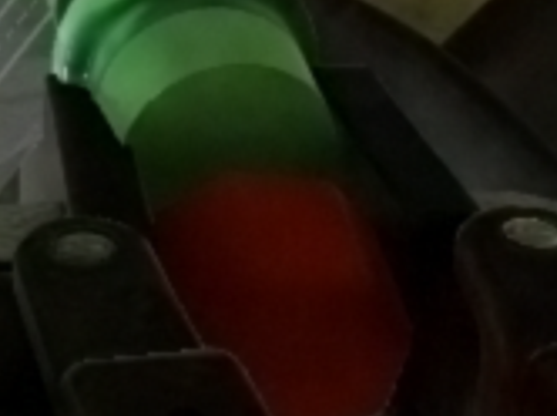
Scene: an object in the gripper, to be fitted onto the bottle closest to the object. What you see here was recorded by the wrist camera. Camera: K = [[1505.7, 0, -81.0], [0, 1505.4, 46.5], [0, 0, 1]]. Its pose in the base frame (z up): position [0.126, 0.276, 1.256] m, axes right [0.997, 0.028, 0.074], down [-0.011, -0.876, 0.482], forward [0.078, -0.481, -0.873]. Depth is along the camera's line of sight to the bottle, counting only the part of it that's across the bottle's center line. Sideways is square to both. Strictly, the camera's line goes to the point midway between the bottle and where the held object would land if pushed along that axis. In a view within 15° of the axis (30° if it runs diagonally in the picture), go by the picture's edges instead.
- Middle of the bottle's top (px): (227, 159)
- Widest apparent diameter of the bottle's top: 225 px
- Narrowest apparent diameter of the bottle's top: 180 px
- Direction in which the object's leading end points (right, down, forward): [-0.02, -0.59, 0.81]
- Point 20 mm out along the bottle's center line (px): (286, 285)
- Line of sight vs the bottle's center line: 37°
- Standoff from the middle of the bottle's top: 0.81 cm
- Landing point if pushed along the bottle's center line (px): (230, 217)
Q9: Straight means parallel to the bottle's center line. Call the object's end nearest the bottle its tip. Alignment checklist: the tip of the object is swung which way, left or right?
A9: right
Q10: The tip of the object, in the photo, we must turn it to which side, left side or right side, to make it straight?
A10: left
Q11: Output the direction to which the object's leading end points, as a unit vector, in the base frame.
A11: [0.05, 0.13, -0.99]
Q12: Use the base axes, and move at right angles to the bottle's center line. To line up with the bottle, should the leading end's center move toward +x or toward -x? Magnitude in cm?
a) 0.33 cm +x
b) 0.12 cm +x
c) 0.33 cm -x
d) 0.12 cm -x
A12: d
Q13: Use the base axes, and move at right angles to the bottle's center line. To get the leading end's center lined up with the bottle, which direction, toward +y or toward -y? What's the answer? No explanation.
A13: +y
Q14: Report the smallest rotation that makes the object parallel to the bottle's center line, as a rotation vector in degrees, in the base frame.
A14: [-7, 3, 0]
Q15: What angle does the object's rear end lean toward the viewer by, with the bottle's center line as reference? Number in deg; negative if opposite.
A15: -5
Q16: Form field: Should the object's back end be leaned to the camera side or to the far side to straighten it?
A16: The back end should be leaned 5° to the camera side.
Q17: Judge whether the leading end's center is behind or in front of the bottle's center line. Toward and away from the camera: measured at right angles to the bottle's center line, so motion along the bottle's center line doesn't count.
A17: Behind
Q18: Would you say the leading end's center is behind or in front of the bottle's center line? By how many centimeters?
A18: Behind, 0.67 cm
